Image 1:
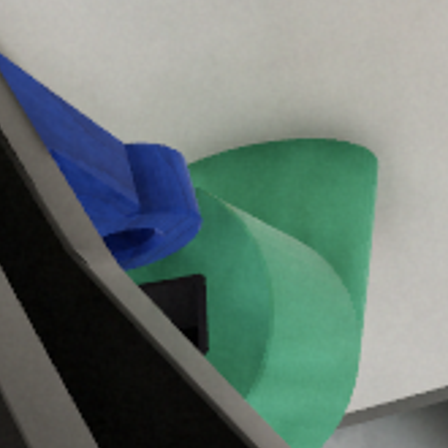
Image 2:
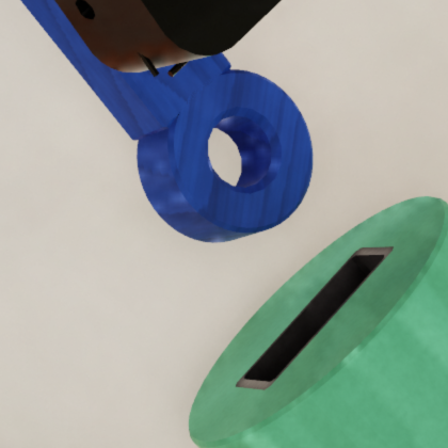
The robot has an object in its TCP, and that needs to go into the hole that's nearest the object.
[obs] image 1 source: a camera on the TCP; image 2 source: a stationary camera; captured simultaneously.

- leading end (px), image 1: (144,231)
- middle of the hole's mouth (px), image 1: (126,326)
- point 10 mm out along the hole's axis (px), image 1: (91,315)
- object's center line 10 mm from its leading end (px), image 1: (115,213)
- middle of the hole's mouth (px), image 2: (313,317)
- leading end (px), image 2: (274,219)
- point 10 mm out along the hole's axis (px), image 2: (262,263)
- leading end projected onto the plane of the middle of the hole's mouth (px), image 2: (324,270)
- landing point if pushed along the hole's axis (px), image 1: (176,245)

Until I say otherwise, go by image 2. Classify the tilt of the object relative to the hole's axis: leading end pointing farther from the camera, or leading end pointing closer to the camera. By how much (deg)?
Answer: 1° closer

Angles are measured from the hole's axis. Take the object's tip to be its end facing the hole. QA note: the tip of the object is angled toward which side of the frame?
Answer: Left

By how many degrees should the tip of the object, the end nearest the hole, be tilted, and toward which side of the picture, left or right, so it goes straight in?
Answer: 5° to the right

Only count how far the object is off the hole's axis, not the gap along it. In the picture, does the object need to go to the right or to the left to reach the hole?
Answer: It needs to go to the left.

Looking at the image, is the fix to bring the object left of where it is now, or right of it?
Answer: The fix is to bring it left.

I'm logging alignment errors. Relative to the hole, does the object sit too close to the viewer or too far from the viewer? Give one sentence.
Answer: It sits too far from the viewer.

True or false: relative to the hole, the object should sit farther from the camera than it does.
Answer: False

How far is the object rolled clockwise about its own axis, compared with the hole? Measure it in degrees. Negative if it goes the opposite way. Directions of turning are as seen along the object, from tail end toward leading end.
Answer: -12

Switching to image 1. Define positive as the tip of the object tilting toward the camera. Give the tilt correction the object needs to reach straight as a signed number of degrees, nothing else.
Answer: 5

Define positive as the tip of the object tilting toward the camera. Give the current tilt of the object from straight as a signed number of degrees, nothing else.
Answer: -5
